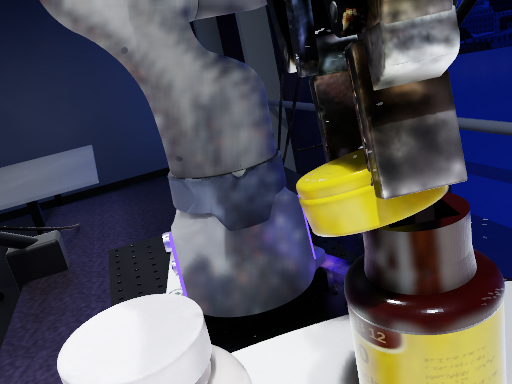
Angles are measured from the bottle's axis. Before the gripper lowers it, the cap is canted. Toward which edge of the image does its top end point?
Left
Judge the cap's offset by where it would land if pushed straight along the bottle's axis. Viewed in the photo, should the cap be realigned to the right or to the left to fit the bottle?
Right
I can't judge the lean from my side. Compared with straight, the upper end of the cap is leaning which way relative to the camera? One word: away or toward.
away
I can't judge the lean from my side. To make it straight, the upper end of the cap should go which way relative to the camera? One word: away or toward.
toward
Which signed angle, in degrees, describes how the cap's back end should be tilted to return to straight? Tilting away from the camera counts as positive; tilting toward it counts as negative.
-7°
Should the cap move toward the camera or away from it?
away
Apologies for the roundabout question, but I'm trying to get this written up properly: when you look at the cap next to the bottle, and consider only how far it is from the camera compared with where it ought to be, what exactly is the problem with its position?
It's too close to the camera
